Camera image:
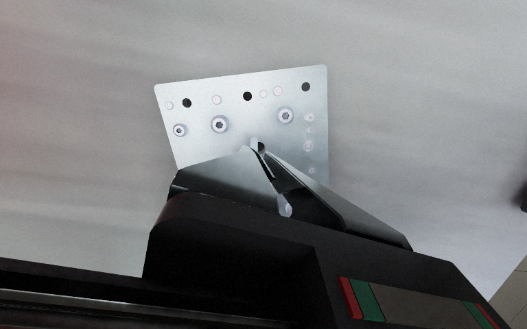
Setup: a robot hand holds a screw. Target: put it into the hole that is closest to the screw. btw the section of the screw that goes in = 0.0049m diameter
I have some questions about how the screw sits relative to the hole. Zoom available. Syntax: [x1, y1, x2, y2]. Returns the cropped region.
[200, 90, 300, 190]
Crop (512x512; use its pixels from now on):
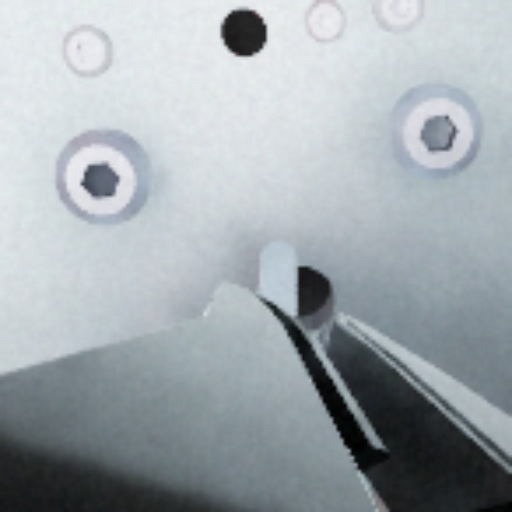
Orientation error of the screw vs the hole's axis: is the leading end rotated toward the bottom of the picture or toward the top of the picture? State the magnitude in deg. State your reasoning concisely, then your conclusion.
Leading end at (278, 254)
10 mm back along its center line: (277, 294)
If it were straight, that would be at (279, 270)
The difference has a component of 25.5 px toward the bottom of the picture
At about 7.59 px/mm, that's 25.5 / 7.59 = 3.4 mm
Its tail end leans asin(3.4 / 10) = 20° that way, so its leading end points toward the top of the picture
So: up, 20 degrees
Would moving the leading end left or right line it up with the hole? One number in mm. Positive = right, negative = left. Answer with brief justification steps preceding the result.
Leading end at (278, 254), hole at (300, 300)
Gap along the axis ≈ 3.5 mm
Pushed straight in, it lands at (278, 249)
Its miss has a component of 21.9 px left
Scale that way ≈ 7.02 px/mm
Offset = 21.9 / 7.02 = 3.1 mm
So: 3.1
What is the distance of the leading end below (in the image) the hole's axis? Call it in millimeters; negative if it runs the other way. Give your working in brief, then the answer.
Leading end at (278, 254), hole at (300, 300)
Gap along the axis ≈ 3.5 mm
Pushed straight in, it lands at (278, 249)
Its miss has a component of 51.1 px toward the top of the picture
Scale that way ≈ 6.89 px/mm
Offset = 51.1 / 6.89 = 7.4 mm
So: -7.4
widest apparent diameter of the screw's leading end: 36 px
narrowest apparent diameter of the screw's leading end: 31 px
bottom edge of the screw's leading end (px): (279, 269)
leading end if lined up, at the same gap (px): (301, 306)
